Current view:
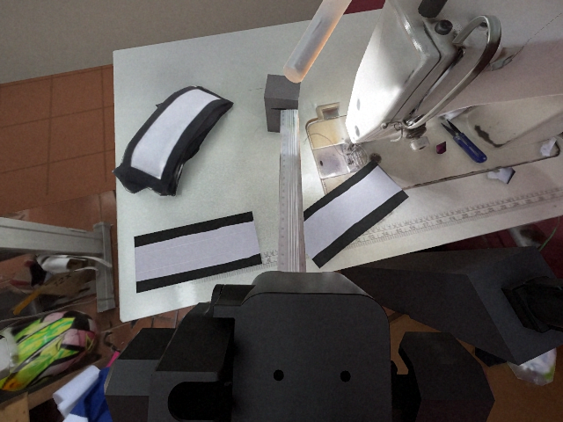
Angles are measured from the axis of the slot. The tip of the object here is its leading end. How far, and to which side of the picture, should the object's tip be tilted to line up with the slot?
5° to the right

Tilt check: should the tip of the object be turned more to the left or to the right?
right

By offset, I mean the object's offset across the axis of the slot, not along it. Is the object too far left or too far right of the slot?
right

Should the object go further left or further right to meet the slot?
left

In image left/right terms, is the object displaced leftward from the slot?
No

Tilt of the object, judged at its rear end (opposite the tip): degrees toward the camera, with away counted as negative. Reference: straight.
14°

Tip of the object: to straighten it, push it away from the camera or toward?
Toward

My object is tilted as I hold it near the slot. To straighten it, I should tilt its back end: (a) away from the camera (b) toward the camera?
a
